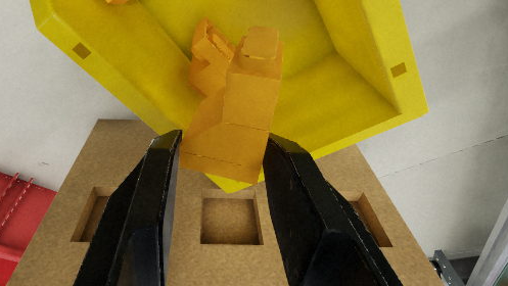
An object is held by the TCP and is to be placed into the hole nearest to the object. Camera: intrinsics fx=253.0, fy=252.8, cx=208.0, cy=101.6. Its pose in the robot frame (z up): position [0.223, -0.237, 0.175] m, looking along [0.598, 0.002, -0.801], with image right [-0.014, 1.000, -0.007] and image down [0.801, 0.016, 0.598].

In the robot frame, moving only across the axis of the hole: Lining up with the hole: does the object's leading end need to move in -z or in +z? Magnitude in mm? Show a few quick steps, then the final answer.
Move right ≈ 5.6 mm, along [0.00, 0.99, 0.14]
Move away from the camera ≈ 10.0 mm, along [0.00, 0.14, -0.99]
z: 5.6 × 0.14 + 10.0 × -0.99 = -9.1 mm
Final answer: -z, 9.1 mm
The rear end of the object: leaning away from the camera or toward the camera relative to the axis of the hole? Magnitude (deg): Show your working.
If it were straight, the object would be seen about 43° from end-on
It's seen about 44° from end-on
Its rear end leans 44 - 43 = 1° away from the camera, so its leading end points toward the camera
Final answer: Away, 1°
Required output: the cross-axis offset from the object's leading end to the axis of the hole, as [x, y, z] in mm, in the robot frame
[0.0, 6.9, -9.1]
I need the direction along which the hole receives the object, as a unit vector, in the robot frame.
[1.00, 0.00, 0.00]
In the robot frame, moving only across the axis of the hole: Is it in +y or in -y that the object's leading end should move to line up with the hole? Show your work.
Move right ≈ 5.6 mm, along [0.00, 0.99, 0.14]
Move away from the camera ≈ 10.0 mm, along [0.00, 0.14, -0.99]
y: 5.6 × 0.99 + 10.0 × 0.14 = 6.9 mm
Final answer: +y
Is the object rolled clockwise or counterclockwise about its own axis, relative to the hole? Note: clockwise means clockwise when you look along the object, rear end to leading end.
Clockwise
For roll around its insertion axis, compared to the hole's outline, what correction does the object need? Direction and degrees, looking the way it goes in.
Counterclockwise 14°
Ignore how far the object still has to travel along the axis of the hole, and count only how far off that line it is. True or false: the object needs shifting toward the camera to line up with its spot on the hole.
False
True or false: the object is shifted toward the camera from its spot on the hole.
True
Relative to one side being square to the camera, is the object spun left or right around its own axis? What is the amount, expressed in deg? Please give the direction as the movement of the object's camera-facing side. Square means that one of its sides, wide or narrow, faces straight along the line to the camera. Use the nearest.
Left, 8°
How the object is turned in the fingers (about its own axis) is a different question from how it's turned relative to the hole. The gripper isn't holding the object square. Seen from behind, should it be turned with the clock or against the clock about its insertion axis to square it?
It should be turned against the clock.
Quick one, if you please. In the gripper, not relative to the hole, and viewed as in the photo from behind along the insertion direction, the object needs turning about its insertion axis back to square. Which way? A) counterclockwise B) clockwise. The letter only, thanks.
A
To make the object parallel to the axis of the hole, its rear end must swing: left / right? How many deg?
Left, 1°
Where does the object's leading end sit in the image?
[225, 148]
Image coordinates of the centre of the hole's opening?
[229, 214]
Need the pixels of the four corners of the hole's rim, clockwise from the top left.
[201, 188], [255, 189], [263, 245], [199, 244]
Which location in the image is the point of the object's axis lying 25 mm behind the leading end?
[230, 101]
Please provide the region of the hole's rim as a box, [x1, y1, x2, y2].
[199, 188, 263, 245]
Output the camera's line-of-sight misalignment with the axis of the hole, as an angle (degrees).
30°
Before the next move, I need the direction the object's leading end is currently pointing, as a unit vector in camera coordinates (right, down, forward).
[-0.03, 0.81, 0.59]
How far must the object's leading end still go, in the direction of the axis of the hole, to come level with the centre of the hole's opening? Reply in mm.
69.2 mm
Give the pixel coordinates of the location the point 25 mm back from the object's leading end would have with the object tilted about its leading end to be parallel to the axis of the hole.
[228, 102]
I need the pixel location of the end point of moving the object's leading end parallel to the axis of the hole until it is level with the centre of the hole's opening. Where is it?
[219, 228]
